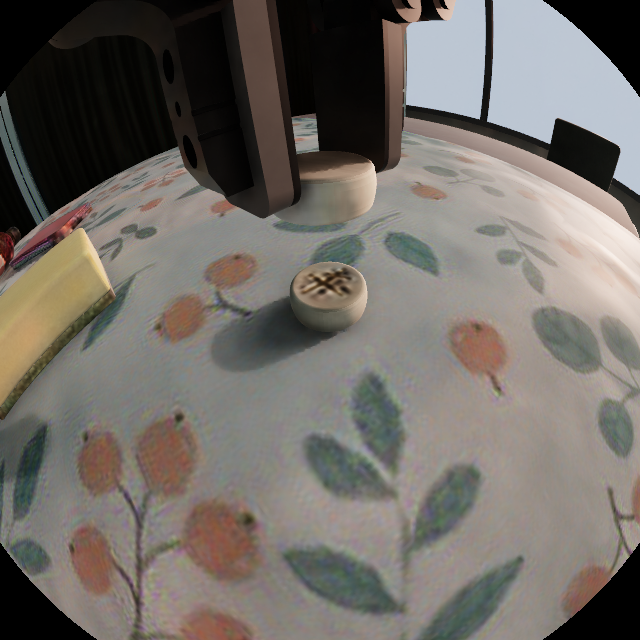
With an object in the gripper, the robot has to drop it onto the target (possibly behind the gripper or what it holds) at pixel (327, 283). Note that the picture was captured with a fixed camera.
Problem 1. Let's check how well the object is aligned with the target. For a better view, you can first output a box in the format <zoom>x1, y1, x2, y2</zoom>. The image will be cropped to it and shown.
<zoom>190, 70, 470, 350</zoom>
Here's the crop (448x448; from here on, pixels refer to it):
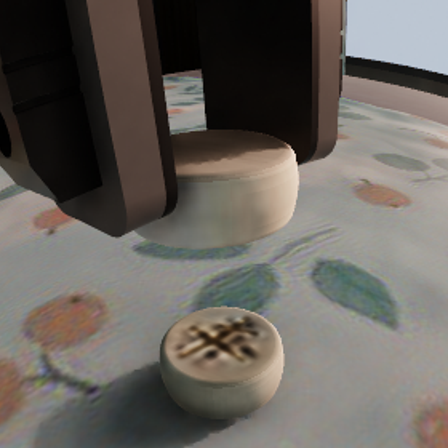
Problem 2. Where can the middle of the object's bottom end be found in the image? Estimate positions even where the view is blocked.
[210, 212]
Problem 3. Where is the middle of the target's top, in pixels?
[220, 340]
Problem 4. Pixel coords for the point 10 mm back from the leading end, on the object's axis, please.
[205, 148]
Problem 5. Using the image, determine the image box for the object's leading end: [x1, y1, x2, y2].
[128, 183, 293, 253]
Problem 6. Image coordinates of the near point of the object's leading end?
[213, 253]
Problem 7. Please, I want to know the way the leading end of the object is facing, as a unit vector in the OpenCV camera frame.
[0.07, 0.64, 0.76]
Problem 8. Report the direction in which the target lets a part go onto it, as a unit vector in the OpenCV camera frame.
[0.07, 0.66, 0.75]
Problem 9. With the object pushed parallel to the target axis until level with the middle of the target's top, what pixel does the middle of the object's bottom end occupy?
[220, 354]
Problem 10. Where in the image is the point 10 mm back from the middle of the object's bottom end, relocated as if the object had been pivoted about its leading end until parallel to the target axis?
[205, 148]
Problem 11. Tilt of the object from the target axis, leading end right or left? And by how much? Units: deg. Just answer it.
0 degrees
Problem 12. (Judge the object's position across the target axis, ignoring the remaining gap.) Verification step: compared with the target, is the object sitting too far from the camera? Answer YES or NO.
NO
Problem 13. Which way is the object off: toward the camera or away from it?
Toward the camera, 4 mm.
